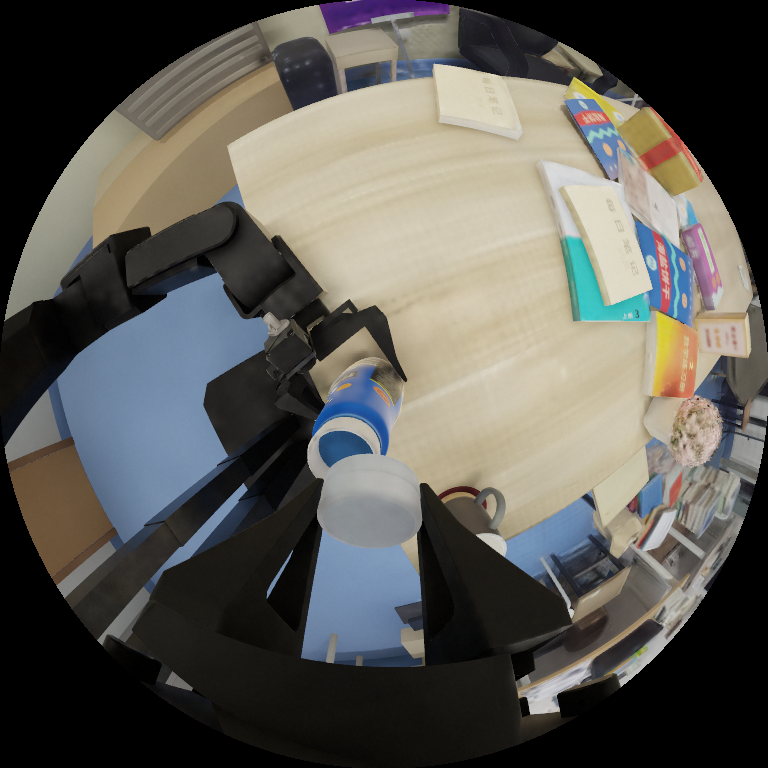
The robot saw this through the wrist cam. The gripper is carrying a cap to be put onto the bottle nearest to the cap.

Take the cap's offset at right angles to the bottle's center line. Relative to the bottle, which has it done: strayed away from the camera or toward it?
away
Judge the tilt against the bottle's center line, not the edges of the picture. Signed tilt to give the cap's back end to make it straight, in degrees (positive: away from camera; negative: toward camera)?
-17°
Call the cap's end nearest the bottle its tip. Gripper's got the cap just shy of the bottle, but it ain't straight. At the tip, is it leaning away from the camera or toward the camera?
Toward
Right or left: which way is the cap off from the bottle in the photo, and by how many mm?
Right, 16 mm
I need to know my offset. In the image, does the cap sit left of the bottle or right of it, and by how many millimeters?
Right of it, 16 mm
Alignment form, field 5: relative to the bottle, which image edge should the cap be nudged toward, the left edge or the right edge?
Left edge
